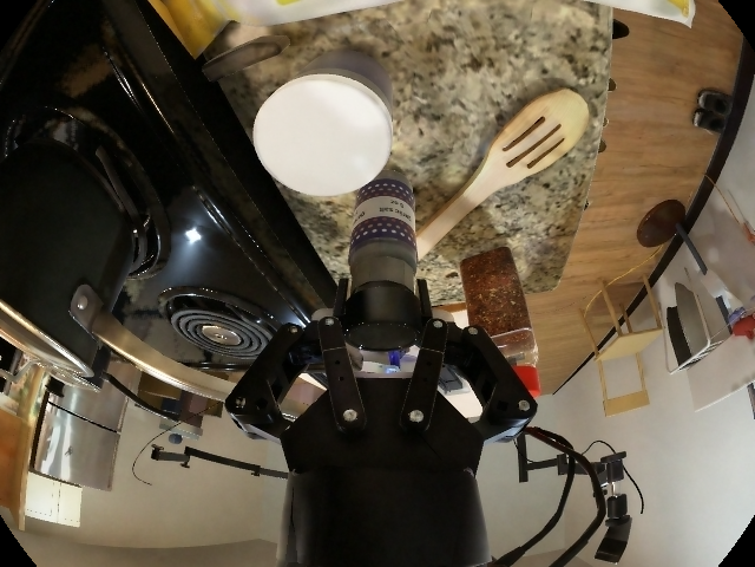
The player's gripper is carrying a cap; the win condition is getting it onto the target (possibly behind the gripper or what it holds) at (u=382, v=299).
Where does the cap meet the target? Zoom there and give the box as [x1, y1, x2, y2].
[330, 240, 470, 380]
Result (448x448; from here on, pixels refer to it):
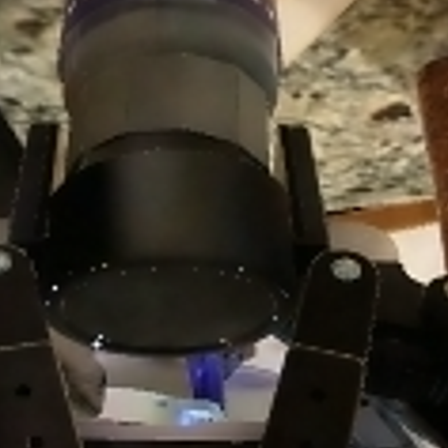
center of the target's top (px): x=169, y=189
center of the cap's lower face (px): x=171, y=211
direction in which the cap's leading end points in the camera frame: [0.03, -0.83, 0.56]
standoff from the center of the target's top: 0.58 cm
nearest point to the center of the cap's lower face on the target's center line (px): x=168, y=215
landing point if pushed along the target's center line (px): x=172, y=185
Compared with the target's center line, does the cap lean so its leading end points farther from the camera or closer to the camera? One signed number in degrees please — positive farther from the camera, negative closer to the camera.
-2
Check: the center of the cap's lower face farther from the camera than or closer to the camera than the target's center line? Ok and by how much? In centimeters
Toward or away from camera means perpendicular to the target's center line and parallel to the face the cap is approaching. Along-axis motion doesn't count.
closer, 0.16 cm
